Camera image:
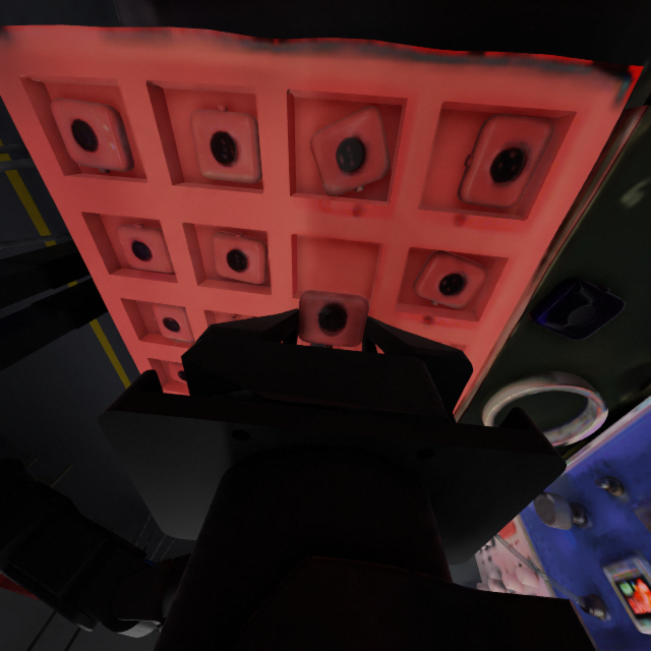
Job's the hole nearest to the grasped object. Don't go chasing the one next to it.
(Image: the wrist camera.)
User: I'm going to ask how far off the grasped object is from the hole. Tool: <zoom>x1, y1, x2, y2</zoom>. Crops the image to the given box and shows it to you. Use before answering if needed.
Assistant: <zoom>280, 210, 460, 390</zoom>
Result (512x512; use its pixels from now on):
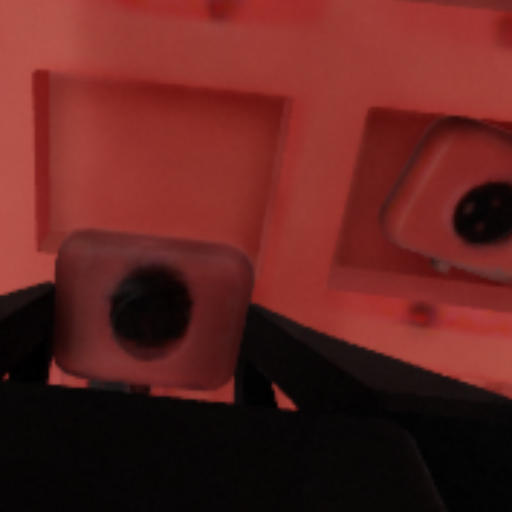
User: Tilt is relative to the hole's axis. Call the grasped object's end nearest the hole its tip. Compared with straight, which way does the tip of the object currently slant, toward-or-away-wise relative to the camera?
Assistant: Away from the camera
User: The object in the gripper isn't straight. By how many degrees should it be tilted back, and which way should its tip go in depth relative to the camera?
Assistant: 4°, tip toward the camera
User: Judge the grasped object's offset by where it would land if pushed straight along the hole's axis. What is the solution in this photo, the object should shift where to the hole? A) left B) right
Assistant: A
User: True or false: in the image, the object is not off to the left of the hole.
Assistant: True
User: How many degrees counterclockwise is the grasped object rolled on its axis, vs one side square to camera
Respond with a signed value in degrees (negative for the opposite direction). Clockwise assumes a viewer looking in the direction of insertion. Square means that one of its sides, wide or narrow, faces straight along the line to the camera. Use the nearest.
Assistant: -4
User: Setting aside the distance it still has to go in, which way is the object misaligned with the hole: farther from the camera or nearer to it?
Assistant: Farther
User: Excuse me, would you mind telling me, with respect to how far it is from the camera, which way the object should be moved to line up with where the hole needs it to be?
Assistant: Nearer the camera
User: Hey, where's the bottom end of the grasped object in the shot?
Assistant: [149, 304]
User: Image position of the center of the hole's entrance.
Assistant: [154, 181]
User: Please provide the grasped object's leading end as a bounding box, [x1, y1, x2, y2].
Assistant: [53, 221, 257, 378]
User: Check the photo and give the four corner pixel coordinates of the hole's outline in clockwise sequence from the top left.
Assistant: [32, 67], [298, 96], [261, 280], [34, 251]
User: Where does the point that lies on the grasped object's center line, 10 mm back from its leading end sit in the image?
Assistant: [148, 327]
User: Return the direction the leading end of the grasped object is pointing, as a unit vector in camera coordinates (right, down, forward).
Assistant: [0.05, -0.51, 0.86]
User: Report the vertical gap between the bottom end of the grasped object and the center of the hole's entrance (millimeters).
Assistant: 35 mm
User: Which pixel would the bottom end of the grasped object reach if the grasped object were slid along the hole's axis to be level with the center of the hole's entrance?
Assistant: [165, 234]
